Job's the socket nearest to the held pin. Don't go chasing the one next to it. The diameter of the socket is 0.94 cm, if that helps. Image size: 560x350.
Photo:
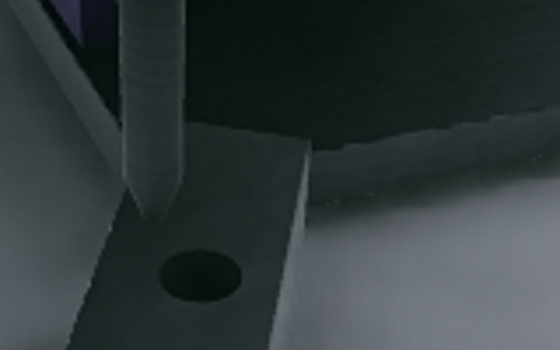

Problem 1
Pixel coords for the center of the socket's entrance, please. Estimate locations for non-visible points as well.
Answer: [200, 275]
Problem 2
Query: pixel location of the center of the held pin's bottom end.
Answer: [153, 218]
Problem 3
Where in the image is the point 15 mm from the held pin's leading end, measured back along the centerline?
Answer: [152, 109]
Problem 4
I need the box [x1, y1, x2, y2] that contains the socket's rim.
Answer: [158, 249, 242, 302]
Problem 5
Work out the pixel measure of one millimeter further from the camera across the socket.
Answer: 5.7
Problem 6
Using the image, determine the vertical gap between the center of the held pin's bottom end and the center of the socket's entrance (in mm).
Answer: 7.8
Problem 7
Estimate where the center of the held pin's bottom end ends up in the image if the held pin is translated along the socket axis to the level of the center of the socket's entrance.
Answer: [155, 269]
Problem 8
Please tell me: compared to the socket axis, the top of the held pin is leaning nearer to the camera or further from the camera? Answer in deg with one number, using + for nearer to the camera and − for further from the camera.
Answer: 1
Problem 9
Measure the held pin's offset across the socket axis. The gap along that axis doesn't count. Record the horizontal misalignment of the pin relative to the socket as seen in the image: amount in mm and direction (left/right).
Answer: 5.0 mm left
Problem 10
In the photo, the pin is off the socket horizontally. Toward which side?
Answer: The left side
